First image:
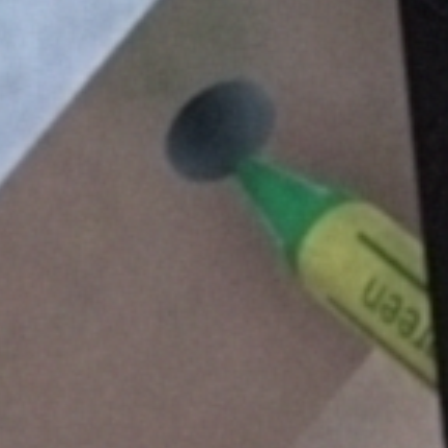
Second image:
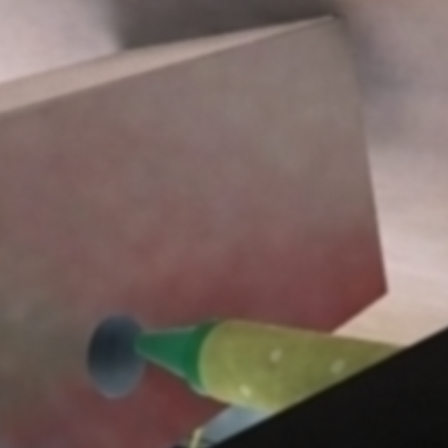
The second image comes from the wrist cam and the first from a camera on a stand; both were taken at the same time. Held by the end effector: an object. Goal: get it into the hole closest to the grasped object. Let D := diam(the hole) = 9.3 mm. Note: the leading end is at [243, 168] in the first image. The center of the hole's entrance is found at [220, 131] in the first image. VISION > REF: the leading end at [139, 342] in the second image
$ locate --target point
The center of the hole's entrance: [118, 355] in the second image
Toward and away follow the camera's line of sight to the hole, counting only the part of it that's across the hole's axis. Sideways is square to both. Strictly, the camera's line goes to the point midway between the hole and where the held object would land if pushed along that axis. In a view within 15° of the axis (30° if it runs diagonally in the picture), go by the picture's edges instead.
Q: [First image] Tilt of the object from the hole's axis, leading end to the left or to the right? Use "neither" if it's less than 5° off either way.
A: Left
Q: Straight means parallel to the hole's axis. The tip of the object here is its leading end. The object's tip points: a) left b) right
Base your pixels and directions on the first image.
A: a
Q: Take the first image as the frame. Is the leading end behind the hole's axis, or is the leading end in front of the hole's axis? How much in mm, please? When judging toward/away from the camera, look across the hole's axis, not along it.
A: 2 mm behind
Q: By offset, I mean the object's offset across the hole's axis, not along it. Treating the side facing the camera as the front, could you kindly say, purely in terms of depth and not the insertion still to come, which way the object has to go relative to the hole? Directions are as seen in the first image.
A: Toward the front
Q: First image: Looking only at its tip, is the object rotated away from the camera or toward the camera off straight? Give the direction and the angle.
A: Away from the camera, 2.2°
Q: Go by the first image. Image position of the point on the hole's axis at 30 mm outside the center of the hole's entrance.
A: [398, 358]
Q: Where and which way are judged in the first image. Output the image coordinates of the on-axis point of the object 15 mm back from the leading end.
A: [350, 256]
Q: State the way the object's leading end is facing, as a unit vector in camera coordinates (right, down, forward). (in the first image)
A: [-0.52, -0.45, 0.73]
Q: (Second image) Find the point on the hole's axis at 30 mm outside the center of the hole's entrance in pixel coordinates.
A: [356, 381]
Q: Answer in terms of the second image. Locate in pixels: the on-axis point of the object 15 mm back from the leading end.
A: [236, 361]
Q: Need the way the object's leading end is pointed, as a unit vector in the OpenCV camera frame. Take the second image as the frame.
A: [-0.67, -0.10, 0.74]
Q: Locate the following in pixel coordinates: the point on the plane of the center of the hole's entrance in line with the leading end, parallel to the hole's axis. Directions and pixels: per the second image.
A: [119, 340]
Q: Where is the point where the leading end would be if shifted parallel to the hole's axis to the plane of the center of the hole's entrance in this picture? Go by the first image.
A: [226, 146]
